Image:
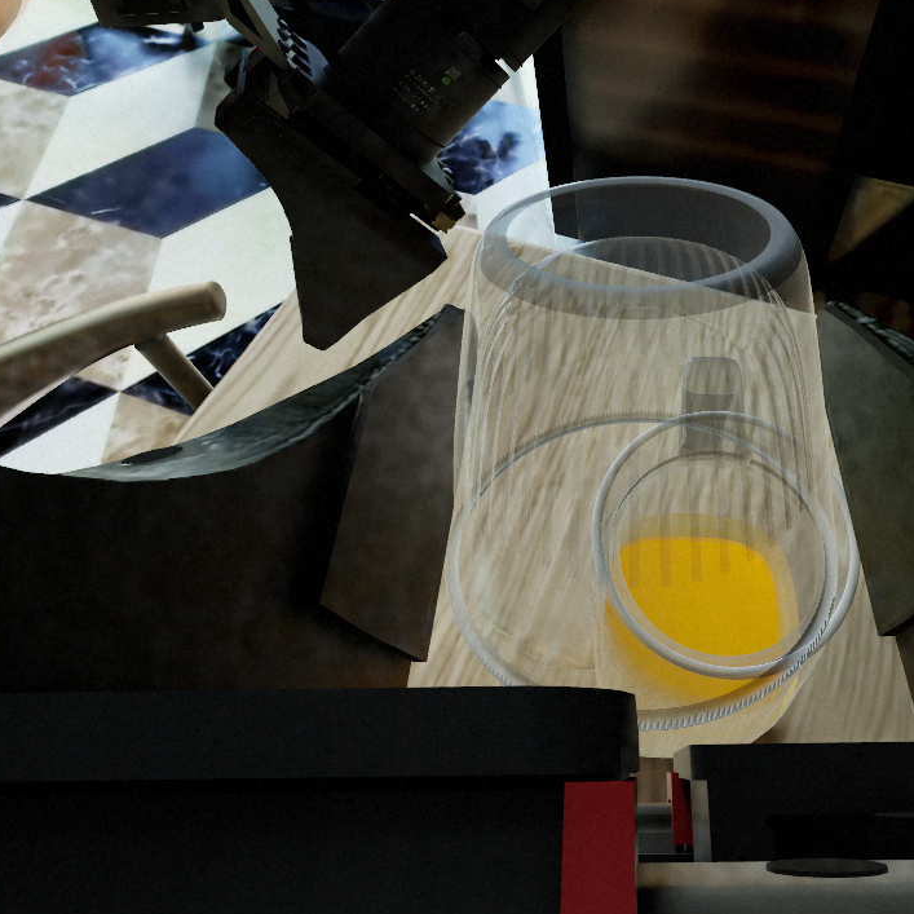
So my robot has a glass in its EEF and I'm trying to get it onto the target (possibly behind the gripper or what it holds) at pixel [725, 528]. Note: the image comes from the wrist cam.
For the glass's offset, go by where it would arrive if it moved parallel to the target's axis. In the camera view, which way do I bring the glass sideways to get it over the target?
To the right
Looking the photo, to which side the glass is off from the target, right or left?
Left
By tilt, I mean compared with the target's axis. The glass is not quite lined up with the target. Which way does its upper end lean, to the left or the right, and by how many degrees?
To the left, 7°
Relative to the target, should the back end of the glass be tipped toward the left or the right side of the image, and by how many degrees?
Toward the right side, 7 degrees
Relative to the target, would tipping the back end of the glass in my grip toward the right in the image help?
Yes
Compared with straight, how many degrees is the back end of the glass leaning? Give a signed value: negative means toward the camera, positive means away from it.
+23°
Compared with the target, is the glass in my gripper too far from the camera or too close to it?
It's too close to the camera.
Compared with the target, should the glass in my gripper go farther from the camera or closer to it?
It should go farther from the camera.
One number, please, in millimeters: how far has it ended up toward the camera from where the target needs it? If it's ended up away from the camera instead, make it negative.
+19 mm
